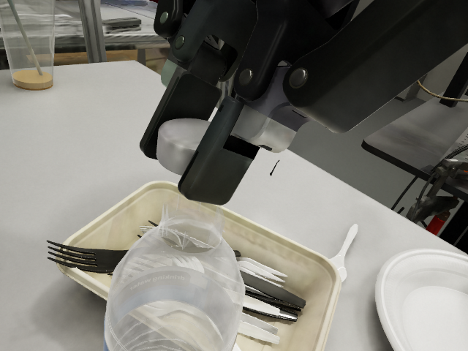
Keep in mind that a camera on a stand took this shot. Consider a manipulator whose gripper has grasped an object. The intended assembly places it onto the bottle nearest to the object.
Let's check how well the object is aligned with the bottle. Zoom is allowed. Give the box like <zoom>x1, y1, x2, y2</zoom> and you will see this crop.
<zoom>110, 90, 280, 260</zoom>
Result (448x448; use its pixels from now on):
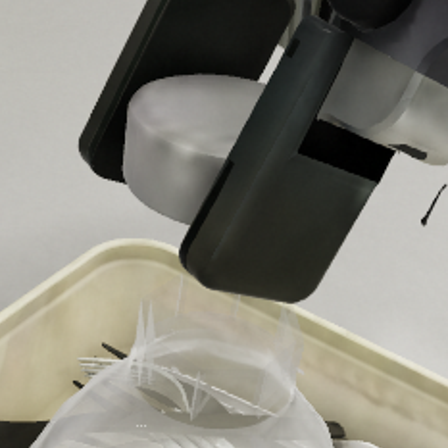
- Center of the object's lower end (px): (221, 184)
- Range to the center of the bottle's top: 13.6 cm
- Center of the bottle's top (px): (223, 321)
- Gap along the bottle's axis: 12 mm
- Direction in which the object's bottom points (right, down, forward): [-0.19, 0.85, 0.49]
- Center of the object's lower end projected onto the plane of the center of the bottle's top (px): (210, 249)
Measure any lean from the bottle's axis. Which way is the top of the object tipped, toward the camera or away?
away
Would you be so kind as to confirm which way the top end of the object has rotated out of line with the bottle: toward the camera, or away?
Away
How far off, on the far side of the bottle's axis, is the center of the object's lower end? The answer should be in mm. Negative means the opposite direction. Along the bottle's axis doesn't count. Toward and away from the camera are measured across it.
17
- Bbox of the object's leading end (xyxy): [122, 139, 317, 236]
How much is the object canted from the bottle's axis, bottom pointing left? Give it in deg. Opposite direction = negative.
-1.3
